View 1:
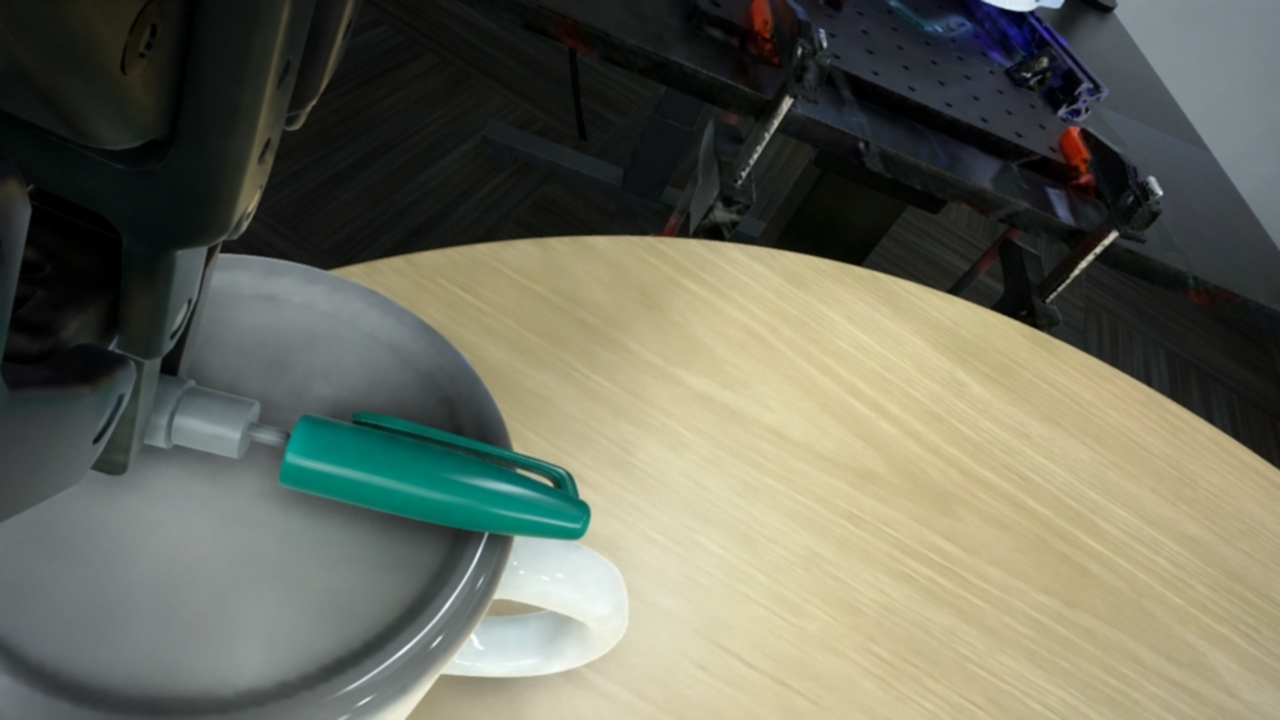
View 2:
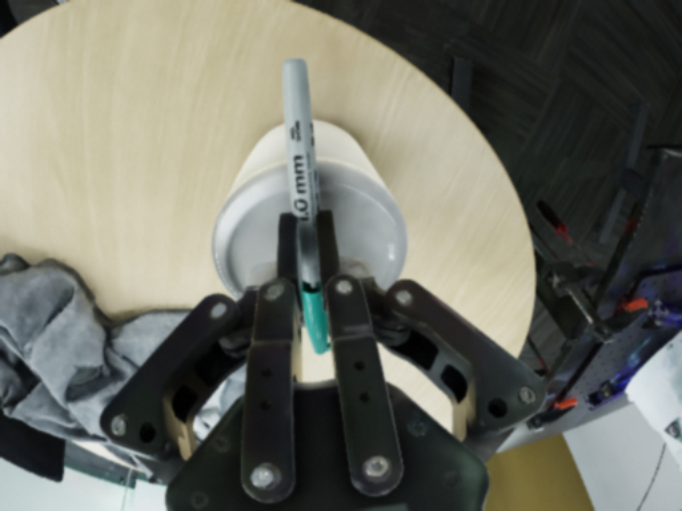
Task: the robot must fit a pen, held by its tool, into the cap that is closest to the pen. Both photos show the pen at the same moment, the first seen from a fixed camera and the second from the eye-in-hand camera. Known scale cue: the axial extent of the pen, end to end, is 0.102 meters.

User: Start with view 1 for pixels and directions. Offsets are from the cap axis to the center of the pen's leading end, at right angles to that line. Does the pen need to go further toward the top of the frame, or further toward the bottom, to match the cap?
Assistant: Further toward the bottom
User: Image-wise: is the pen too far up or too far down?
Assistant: Too far up
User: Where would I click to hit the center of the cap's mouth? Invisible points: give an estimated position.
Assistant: [292, 448]
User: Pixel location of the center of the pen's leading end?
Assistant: [291, 440]
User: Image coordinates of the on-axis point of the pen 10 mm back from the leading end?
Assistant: [226, 424]
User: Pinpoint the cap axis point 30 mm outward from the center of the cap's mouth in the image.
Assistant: [93, 399]
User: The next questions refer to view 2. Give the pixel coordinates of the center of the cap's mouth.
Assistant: [312, 285]
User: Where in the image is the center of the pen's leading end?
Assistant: [313, 287]
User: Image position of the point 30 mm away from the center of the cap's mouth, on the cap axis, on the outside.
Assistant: [307, 232]
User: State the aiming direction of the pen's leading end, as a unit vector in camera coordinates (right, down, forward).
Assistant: [0.03, 0.81, 0.58]
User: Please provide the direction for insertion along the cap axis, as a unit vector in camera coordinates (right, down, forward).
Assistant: [0.03, 0.81, 0.59]
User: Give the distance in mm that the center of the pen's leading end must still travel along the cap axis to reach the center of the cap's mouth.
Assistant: 0 mm
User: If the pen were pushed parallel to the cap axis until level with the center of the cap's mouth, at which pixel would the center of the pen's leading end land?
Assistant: [313, 287]
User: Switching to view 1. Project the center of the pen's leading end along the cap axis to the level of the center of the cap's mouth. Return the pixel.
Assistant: [293, 441]
